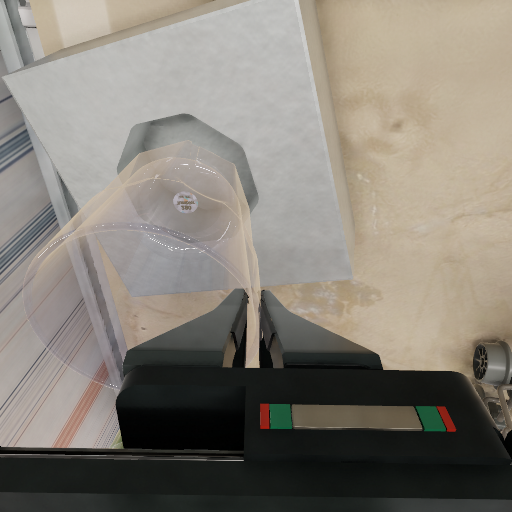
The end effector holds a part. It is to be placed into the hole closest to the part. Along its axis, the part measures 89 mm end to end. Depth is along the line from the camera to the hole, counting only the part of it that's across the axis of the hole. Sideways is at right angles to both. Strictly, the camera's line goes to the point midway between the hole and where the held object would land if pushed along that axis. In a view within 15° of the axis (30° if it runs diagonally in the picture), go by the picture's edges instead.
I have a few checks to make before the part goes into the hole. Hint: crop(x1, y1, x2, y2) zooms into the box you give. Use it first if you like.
crop(30, 60, 340, 370)
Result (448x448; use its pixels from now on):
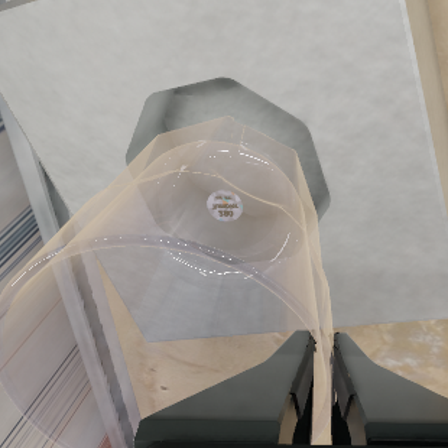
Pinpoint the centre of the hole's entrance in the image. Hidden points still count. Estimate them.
[226, 181]
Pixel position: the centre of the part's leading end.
[226, 201]
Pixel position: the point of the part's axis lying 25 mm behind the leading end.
[213, 239]
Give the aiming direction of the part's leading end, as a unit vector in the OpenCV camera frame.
[0.04, -0.59, 0.80]
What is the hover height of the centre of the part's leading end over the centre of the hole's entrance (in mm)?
8.2
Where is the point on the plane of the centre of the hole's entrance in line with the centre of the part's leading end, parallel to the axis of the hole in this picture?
[233, 190]
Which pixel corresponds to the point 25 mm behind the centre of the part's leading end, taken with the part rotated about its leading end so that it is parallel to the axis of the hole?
[201, 241]
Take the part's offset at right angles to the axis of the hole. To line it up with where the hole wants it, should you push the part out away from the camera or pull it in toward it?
Pull in
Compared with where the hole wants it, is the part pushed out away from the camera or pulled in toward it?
Pushed out
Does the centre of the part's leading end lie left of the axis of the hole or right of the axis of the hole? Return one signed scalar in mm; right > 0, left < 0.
3.8
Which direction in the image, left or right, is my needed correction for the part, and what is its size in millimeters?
Left, 3.8 mm
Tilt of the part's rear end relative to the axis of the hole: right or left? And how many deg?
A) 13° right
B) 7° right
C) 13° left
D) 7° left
B
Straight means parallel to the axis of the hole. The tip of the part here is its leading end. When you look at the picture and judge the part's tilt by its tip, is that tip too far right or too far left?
The tip is too far left.
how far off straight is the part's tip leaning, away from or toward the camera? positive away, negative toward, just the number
+7°
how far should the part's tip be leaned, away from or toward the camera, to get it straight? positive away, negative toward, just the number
-7°
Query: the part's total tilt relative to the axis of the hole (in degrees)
10
